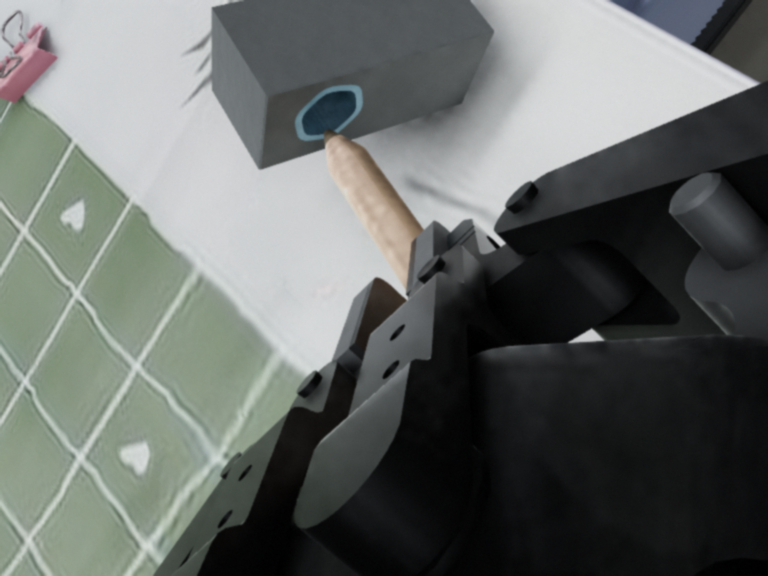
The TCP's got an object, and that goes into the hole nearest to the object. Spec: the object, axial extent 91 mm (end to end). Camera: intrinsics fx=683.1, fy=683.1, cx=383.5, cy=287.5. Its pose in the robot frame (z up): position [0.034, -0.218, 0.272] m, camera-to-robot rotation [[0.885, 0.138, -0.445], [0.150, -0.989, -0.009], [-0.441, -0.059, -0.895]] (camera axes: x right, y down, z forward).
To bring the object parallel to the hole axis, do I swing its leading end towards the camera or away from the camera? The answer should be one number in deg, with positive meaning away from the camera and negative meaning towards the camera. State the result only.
-13
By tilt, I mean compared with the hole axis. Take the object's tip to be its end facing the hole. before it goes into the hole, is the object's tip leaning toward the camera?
no
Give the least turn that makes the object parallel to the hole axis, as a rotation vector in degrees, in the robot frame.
[9, 8, -5]
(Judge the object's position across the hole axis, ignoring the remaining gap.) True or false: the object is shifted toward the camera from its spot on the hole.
False
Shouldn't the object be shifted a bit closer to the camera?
Yes
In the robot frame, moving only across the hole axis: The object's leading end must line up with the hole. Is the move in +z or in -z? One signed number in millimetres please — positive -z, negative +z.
-1.5
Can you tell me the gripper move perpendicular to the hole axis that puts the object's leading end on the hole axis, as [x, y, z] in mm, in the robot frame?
[2.8, 2.7, 1.5]
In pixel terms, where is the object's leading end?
(327, 133)
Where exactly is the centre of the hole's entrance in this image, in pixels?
(329, 113)
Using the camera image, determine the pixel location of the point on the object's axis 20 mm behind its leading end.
(360, 180)
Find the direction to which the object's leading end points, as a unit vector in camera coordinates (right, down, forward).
[-0.46, -0.73, 0.51]
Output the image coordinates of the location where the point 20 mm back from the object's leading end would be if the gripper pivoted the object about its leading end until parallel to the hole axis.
(363, 188)
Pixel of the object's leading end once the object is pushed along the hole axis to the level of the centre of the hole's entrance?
(322, 124)
